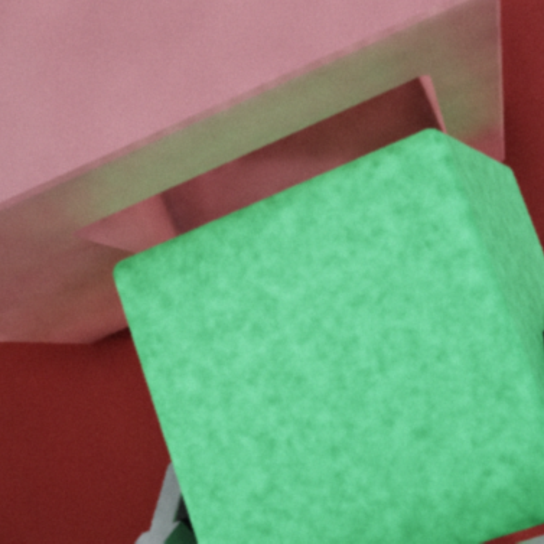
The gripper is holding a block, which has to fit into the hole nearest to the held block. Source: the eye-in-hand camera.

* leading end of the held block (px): (330, 208)
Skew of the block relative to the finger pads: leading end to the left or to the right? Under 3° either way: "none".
none
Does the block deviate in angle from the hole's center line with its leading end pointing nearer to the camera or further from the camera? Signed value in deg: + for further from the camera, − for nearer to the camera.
-1.1
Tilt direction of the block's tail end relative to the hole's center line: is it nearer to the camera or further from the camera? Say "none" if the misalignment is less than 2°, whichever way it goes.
none
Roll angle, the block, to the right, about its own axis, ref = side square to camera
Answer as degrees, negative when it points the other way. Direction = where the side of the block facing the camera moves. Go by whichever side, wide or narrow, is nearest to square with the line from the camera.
-18.5
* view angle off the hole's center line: 76.4°
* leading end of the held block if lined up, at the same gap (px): (301, 216)
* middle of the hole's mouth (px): (289, 187)
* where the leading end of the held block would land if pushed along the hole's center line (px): (318, 178)
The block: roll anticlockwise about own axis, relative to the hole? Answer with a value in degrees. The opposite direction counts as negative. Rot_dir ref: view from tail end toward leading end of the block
11.7
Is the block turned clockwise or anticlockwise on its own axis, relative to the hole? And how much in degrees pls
11.7° anticlockwise
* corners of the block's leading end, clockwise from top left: (105, 264), (435, 121), (510, 163), (260, 266)
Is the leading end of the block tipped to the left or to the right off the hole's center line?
right
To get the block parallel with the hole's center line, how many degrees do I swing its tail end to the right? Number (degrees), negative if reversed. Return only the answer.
3.3
